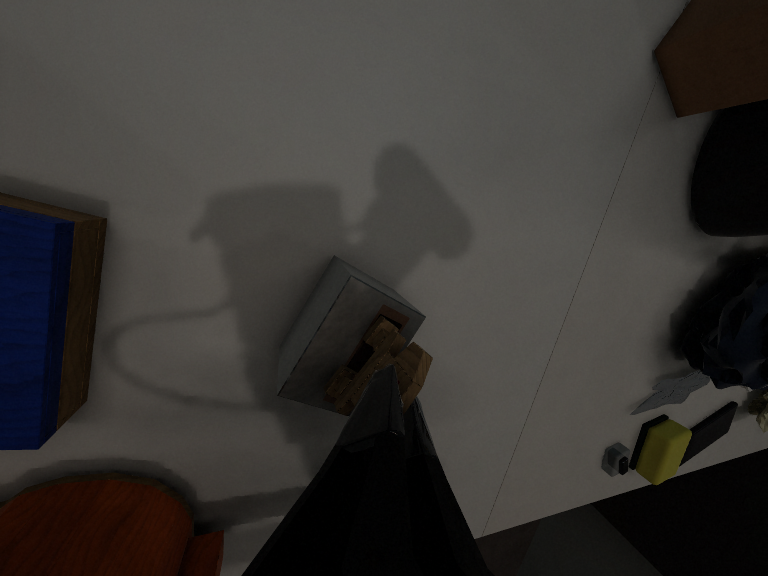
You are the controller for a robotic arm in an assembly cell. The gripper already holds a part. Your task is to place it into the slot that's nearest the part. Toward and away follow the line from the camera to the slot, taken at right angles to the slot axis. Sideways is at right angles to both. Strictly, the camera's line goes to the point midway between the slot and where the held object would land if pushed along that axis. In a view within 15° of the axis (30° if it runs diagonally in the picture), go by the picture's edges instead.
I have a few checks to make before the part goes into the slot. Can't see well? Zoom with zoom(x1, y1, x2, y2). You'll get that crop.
zoom(250, 270, 410, 430)
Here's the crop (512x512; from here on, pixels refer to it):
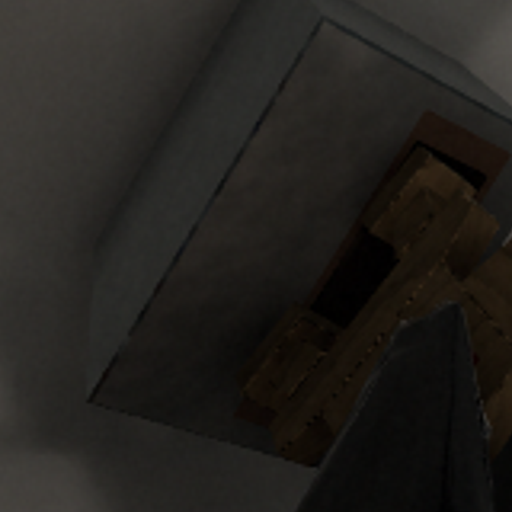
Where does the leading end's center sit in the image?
x=352, y=275
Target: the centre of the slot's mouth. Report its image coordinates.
x=373, y=284
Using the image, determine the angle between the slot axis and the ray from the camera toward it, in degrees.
36
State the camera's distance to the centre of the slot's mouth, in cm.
14.8 cm
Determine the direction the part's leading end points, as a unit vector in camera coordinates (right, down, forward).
[-0.39, -0.26, 0.88]
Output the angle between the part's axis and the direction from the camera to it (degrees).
35
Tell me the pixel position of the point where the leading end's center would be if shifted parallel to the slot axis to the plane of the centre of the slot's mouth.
x=346, y=264
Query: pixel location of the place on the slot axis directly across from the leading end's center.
x=378, y=295
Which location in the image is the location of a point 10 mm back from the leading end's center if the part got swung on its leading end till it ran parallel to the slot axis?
x=368, y=310
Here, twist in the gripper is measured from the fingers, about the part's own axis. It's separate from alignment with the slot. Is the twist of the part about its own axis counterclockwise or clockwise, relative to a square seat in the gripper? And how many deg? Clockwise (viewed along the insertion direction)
1° counterclockwise
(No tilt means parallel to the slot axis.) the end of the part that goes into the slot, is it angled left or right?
left
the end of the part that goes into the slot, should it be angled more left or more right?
right
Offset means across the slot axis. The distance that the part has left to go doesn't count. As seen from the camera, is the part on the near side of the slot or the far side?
near
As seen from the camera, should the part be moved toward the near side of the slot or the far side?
far
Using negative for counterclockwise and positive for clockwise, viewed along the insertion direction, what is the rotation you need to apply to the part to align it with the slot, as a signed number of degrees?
-9°
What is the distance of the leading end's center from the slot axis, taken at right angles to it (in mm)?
6
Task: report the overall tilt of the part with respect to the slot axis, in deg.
4
